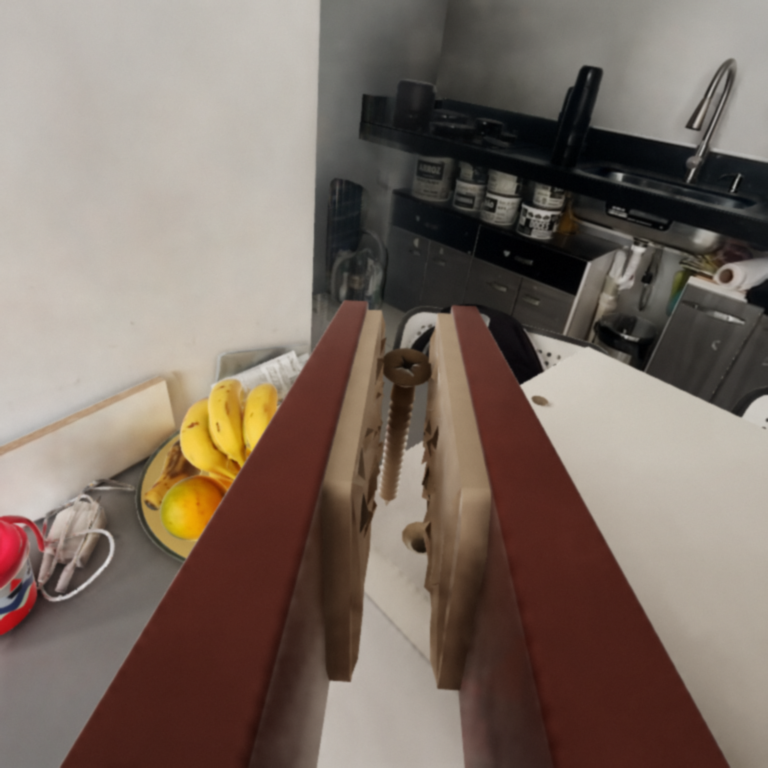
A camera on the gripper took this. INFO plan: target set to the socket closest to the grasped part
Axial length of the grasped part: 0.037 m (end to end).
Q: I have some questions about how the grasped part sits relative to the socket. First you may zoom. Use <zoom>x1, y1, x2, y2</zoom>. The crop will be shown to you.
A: <zoom>260, 350, 490, 580</zoom>
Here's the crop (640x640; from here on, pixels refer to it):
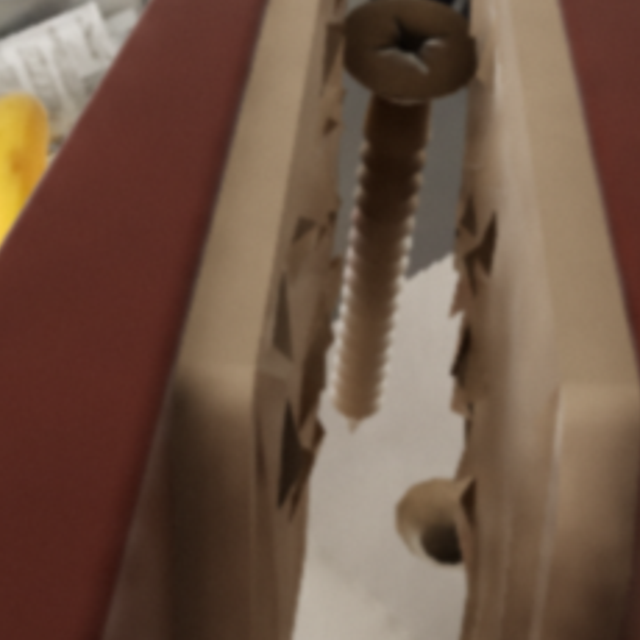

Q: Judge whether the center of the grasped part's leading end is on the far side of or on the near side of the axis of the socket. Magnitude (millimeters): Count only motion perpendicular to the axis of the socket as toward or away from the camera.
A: Far side, 2 mm

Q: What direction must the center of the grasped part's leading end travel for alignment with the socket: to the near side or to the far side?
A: Near side

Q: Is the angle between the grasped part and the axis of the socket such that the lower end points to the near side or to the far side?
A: Far side

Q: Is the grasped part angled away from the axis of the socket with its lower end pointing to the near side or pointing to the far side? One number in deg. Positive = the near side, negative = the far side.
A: -11.1

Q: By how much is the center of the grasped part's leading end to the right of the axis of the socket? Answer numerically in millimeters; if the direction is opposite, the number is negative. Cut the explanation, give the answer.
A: -8

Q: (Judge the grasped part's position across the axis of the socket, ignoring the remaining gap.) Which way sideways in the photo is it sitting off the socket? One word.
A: left
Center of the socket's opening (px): (451, 522)
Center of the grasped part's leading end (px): (351, 434)
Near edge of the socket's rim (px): (445, 562)
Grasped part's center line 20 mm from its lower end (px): (378, 251)
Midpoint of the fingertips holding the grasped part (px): (404, 87)
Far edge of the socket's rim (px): (457, 485)
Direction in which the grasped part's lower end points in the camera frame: [-0.08, 0.71, 0.70]
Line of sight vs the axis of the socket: 40.0 degrees
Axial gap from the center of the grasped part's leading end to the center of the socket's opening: 4 mm
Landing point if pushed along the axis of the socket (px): (345, 471)
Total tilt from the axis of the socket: 11.1 degrees
